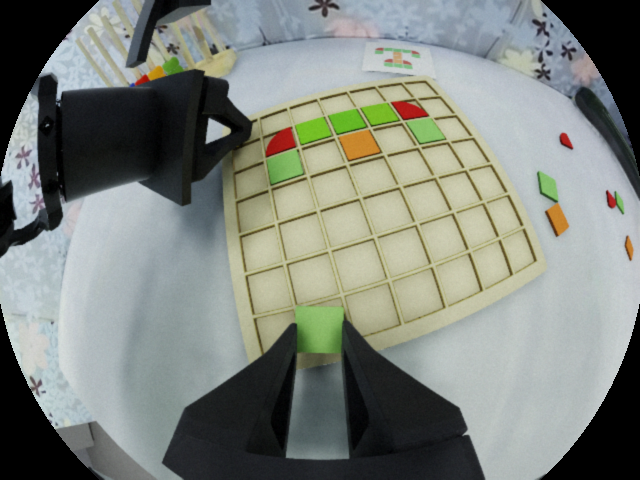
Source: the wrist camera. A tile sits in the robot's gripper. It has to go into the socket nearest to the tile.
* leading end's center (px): [319, 329]
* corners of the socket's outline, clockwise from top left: [297, 308], [340, 297], [352, 339], [307, 350]
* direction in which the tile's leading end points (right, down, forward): [0.06, 0.23, 0.97]
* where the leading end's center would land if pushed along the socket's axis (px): [322, 327]
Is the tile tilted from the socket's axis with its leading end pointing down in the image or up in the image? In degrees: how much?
Hard to tell from this view: probably between 19.0 degrees up and 17.0 degrees down. A closer look or another angle would help.
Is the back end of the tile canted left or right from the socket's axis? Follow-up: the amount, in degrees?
Hard to tell from this view: probably between 18.0 degrees left and 17.0 degrees right. A closer look or another angle would help.
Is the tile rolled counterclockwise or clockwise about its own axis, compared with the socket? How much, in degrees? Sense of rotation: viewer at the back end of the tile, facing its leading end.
clockwise, 16.0 degrees
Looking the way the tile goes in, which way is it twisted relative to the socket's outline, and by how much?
Clockwise, 16.0°
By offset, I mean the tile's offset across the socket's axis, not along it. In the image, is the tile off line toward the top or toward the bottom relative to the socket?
Toward the bottom
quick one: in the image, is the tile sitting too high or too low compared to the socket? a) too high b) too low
b
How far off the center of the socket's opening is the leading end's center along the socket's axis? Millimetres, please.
Hard to tell from nearly end-on: about 7 to 22 mm. A look from the side would settle it.
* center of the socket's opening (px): [324, 324]
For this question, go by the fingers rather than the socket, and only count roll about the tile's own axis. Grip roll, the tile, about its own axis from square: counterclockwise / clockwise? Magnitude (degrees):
counterclockwise, 0.3 degrees
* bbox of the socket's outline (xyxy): [297, 297, 352, 350]
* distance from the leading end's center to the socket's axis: 1.8 mm
